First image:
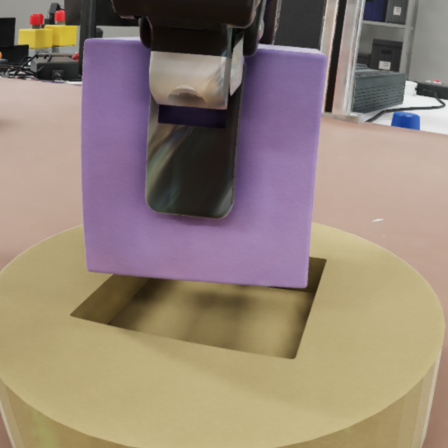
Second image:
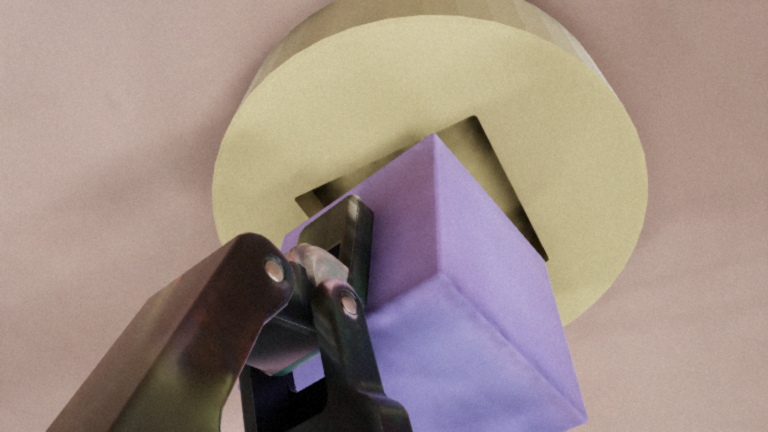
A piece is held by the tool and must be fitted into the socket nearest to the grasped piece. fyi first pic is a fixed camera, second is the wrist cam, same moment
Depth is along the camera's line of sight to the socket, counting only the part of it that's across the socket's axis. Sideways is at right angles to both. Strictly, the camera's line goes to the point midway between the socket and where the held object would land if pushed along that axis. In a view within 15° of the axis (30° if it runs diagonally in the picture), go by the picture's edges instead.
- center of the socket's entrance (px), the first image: [210, 285]
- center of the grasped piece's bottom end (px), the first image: [208, 241]
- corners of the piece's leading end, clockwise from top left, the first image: [141, 205], [303, 217], [307, 290], [85, 272]
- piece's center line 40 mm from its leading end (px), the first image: [213, 113]
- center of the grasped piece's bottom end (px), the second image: [414, 247]
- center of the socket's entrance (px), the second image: [425, 230]
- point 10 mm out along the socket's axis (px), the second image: [426, 248]
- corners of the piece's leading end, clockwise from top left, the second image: [283, 235], [433, 130], [545, 260], [399, 337]
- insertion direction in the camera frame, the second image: [0.04, -0.60, 0.80]
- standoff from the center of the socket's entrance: 13.0 mm
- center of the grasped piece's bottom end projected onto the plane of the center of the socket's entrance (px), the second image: [414, 223]
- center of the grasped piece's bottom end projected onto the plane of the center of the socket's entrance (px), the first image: [209, 278]
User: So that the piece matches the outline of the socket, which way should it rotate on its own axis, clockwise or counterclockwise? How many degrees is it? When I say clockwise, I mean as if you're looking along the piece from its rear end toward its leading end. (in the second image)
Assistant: clockwise, 11°
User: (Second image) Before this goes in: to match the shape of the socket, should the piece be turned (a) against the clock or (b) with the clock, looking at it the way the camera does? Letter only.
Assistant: b
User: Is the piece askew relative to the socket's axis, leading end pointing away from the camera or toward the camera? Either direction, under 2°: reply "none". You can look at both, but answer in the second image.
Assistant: none
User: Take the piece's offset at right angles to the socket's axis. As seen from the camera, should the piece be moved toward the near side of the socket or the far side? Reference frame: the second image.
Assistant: far
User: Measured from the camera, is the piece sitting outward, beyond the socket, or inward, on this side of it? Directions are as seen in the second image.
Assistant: Inward
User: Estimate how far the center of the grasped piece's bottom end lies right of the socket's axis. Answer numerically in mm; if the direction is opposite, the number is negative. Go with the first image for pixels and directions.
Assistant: -0.5
